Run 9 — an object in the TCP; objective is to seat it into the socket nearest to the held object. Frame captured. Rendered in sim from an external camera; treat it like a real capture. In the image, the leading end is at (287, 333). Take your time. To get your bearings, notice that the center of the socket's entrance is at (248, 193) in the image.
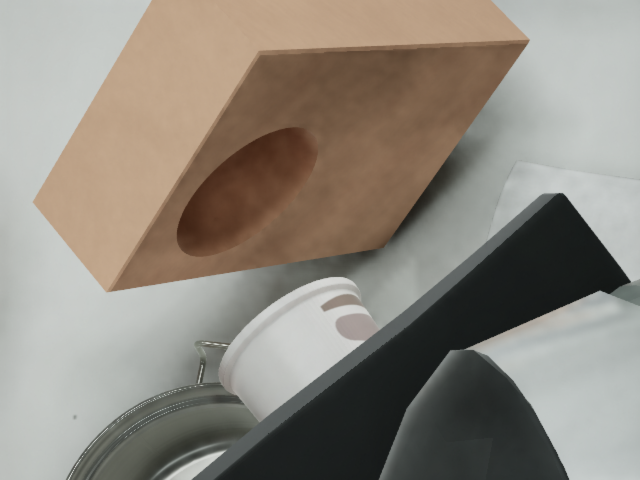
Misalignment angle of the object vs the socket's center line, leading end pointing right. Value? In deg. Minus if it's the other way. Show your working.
Leading end at (287, 333)
10 mm back along its center line: (307, 360)
If it were straight, that would be at (309, 358)
The difference has a component of 2.2 px left
At about 3.67 px/mm, that's 2.2 / 3.67 = 0.6 mm
Its rear end leans asin(0.6 / 10) = 3° that way, so its leading end points right
=> 3
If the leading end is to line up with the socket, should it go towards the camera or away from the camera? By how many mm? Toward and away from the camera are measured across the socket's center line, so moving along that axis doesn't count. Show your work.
Leading end at (287, 333), socket at (248, 193)
Gap along the axis ≈ 39.7 mm
Pushed straight in, it lands at (203, 234)
Its miss has a component of 1.3 px away from the camera
Scale that way ≈ 1.55 px/mm
Offset = 1.3 / 1.55 = 0.8 mm
=> 0.8 mm towards
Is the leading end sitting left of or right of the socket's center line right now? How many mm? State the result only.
17.2 mm left
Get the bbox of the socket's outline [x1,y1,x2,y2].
[176, 127, 317, 256]
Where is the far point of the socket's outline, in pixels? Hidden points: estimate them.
(271, 221)
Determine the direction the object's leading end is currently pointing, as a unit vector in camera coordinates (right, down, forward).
[-0.56, -0.72, 0.41]
